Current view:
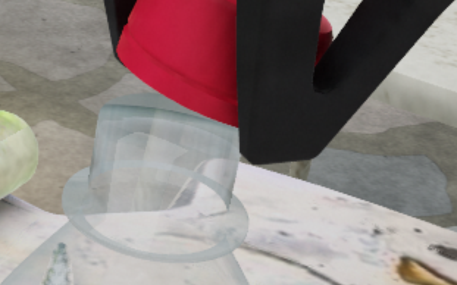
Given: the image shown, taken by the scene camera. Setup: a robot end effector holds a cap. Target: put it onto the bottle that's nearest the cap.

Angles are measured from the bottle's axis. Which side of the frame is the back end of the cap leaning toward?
Right
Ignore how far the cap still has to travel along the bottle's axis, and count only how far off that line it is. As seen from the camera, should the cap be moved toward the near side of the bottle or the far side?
far
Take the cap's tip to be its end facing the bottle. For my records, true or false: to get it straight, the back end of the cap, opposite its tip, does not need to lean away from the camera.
True
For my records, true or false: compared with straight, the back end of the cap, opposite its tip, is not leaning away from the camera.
False
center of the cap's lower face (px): (204, 85)
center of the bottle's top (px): (171, 125)
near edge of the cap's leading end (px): (202, 115)
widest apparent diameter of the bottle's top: 147 px
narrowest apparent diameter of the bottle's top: 64 px
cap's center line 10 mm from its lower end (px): (229, 32)
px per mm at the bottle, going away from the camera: 2.6
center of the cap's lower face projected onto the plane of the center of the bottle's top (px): (194, 132)
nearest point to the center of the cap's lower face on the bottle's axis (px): (180, 78)
